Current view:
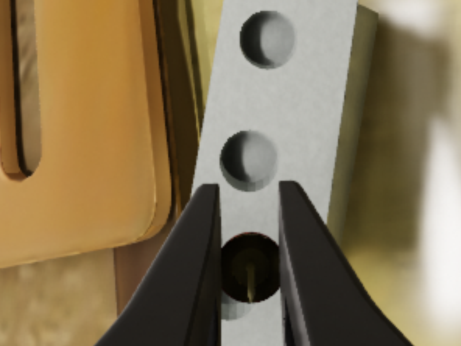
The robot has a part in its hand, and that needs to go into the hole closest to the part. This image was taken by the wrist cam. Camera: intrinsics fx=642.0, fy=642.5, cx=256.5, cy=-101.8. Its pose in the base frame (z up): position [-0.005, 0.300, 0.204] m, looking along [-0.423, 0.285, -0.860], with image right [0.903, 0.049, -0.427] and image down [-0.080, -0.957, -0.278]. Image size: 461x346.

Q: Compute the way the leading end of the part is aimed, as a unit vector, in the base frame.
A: [-0.44, 0.29, -0.85]

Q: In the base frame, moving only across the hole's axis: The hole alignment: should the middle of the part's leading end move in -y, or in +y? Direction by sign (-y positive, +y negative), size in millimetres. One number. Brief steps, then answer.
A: Move right ≈ 0.1 mm, along [0.90, 0.07, -0.44]
Move away from the camera ≈ -5.8 mm, along [-0.01, -0.98, -0.18]
y: 0.1 × 0.07 + -5.8 × -0.98 = 5.7 mm
So: -5.7

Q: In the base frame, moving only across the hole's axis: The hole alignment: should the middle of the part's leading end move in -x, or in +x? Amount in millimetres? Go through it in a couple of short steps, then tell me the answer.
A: Move right ≈ 0.1 mm, along [0.90, 0.07, -0.44]
Move away from the camera ≈ -5.8 mm, along [-0.01, -0.98, -0.18]
x: 0.1 × 0.9 + -5.8 × -0.01 = 0.1 mm
So: +x, 0.1 mm

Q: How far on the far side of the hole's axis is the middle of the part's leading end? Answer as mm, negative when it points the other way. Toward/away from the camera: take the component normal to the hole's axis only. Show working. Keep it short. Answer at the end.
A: Leading end at [250, 259], hole at [249, 160]
Gap along the axis ≈ 33.5 mm
Pushed straight in, it lands at [249, 189]
Its miss has a component of 28.9 px away from the camera
Scale that way ≈ 4.97 px/mm
Offset = 28.9 / 4.97 = 5.8 mm
So: 5.8

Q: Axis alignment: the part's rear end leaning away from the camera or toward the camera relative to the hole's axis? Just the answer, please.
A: away

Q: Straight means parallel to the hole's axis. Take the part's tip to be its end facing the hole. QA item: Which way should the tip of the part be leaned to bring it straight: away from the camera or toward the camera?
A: The tip should be leaned 8° away from the camera.

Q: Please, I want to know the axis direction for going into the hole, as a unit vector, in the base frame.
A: [-0.44, 0.16, -0.88]
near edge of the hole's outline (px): [248, 130]
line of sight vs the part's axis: 30 degrees
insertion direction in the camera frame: [-0.02, 0.12, 0.99]
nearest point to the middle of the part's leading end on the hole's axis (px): [250, 220]
